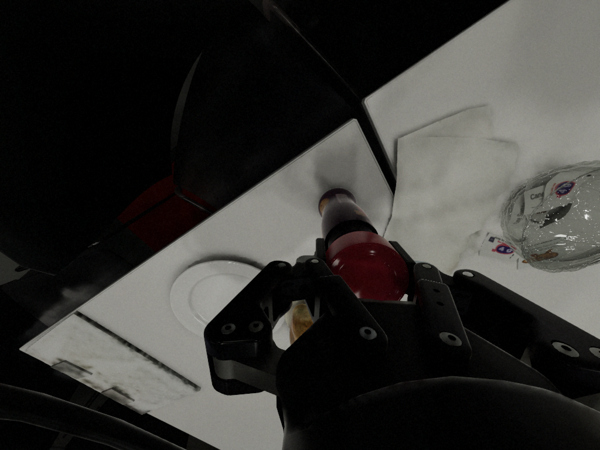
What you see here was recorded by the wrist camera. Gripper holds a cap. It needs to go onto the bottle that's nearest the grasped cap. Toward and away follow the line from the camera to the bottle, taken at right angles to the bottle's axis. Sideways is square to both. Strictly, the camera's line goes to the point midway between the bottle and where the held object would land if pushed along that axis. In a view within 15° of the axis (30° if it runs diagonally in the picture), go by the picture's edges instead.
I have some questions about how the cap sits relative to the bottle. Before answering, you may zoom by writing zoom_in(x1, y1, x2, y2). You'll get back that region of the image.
zoom_in(270, 200, 430, 360)
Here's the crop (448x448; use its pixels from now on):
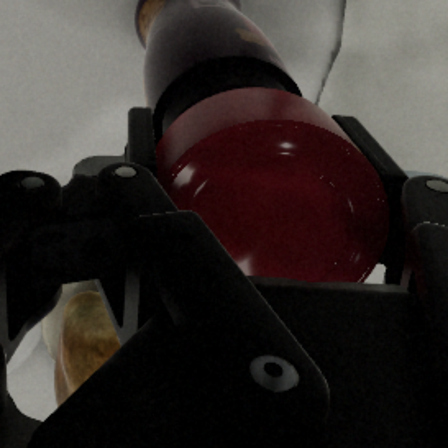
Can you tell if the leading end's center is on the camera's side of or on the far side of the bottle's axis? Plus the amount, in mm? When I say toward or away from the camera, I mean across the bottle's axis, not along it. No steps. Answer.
12 mm to the camera's side
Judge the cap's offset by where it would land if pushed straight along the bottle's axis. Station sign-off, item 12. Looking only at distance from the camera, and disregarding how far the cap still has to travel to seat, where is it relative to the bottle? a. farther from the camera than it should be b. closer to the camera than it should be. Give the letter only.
b
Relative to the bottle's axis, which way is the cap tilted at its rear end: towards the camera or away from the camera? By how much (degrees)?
10° towards
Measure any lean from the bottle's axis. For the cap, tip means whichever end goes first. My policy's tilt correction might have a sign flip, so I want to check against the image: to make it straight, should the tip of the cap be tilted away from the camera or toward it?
The tip should be tilted toward the camera.
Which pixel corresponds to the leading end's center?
(249, 182)
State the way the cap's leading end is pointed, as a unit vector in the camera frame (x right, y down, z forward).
[0.08, -0.30, 0.95]
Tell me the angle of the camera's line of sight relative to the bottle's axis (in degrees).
36
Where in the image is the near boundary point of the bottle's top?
(214, 88)
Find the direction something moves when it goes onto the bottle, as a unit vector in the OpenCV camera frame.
[0.01, -0.45, 0.89]
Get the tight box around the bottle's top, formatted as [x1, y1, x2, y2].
[166, 84, 306, 199]
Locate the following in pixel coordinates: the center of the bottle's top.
(235, 145)
